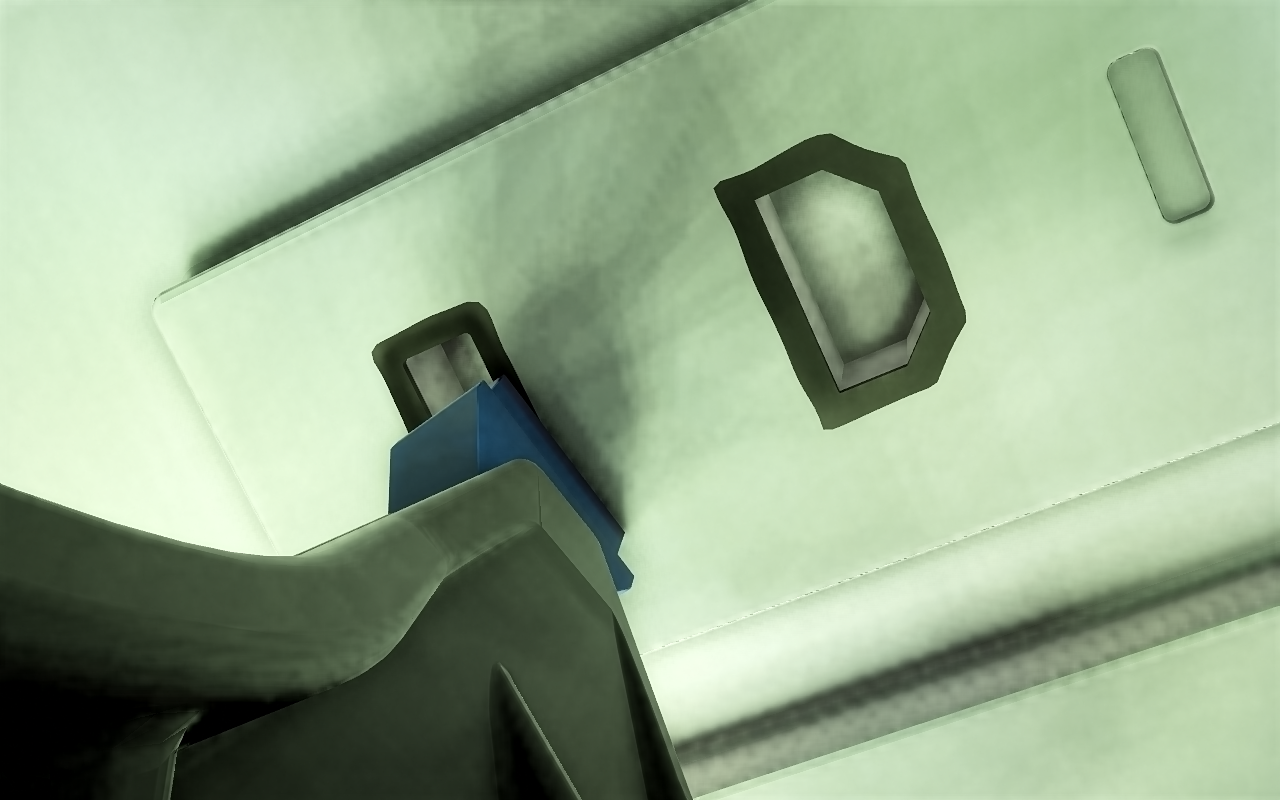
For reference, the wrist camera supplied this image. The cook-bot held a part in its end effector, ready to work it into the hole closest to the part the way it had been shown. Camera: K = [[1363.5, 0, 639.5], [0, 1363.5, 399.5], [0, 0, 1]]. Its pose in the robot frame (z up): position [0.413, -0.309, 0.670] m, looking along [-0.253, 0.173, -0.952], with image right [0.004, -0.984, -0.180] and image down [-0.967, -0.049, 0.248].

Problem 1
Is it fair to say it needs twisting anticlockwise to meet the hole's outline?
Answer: No
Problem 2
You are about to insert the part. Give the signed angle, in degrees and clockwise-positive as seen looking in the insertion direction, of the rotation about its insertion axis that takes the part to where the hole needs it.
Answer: +11°
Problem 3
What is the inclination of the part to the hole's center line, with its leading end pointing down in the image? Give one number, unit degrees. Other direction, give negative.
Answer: -1
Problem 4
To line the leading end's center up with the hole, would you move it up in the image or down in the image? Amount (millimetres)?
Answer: up, 3 mm
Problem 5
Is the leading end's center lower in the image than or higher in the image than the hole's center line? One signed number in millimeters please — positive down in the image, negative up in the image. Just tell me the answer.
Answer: 3
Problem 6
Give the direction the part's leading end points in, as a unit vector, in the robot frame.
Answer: [0.02, 0.07, -1.00]
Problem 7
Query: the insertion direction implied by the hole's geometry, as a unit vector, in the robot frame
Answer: [0.00, 0.00, -1.00]
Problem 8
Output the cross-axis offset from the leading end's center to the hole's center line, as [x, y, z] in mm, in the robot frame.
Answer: [2.6, 5.6, 0.0]
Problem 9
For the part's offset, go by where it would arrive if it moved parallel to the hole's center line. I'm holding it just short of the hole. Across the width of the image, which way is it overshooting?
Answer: To the right.
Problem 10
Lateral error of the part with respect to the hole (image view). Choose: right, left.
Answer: Right
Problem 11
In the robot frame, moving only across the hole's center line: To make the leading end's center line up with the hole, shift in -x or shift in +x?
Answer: +x
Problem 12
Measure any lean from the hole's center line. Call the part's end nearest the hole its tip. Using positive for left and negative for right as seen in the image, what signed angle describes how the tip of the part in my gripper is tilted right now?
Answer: 4°
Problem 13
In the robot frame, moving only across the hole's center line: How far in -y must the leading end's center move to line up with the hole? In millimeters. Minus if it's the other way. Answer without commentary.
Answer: -6
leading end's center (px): (537, 473)
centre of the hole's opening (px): (480, 440)
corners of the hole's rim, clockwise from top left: (400, 361), (469, 330), (560, 518), (491, 545)
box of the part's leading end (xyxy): [448, 373, 625, 569]
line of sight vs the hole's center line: 24 deg
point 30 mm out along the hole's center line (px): (359, 555)
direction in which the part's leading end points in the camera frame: [0.11, -0.27, 0.96]
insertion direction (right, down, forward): [0.18, -0.25, 0.95]
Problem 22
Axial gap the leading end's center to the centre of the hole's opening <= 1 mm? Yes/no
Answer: yes
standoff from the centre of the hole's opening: 1 mm
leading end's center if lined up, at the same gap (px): (477, 442)
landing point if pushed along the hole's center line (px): (539, 470)
